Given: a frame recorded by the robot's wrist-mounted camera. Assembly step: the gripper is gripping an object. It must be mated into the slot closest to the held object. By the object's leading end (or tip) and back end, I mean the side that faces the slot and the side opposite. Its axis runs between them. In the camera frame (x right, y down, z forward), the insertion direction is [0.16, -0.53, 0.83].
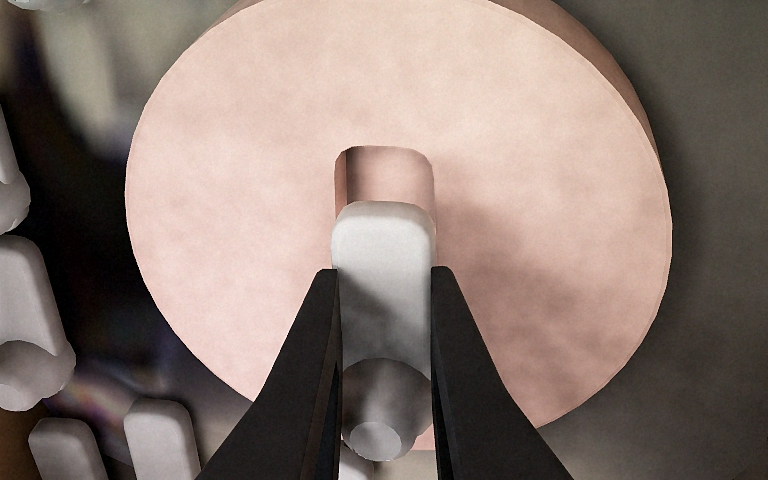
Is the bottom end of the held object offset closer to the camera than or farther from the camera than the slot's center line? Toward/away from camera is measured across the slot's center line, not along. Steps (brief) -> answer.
Leading end at (390, 311), slot at (386, 255)
Gap along the axis ≈ 20.0 mm
Pushed straight in, it lands at (405, 251)
Its miss has a component of 8.9 px closer to the camera
Scale that way ≈ 4.11 px/mm
Offset = 8.9 / 4.11 = 2.2 mm
Final answer: closer
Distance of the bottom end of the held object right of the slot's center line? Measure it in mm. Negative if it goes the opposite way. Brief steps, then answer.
Leading end at (390, 311), slot at (386, 255)
Gap along the axis ≈ 20.0 mm
Pushed straight in, it lands at (405, 251)
Its miss has a component of 17.0 px right
Scale that way ≈ 4.97 px/mm
Offset = 17.0 / 4.97 = 3.4 mm
Final answer: 3.4
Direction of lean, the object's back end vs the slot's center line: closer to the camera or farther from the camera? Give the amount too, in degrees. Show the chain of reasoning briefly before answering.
If it were straight, the object would be seen about 38° from end-on
It's seen about 36° from end-on
Its back end leans 38 - 36 = 2° closer to the camera, so its leading end points farther from the camera
Final answer: closer, 2°
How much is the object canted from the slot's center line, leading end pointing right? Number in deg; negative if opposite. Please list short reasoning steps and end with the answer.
Leading end at (390, 311)
10 mm back along its center line: (381, 344)
If it were straight, that would be at (381, 346)
The difference has a component of 0.6 px left
At about 5.85 px/mm, that's 0.6 / 5.85 = 0.1 mm
Its back end leans asin(0.1 / 10) = 1° that way, so its leading end points right
Final answer: 1
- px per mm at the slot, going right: 5.0
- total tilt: 2°
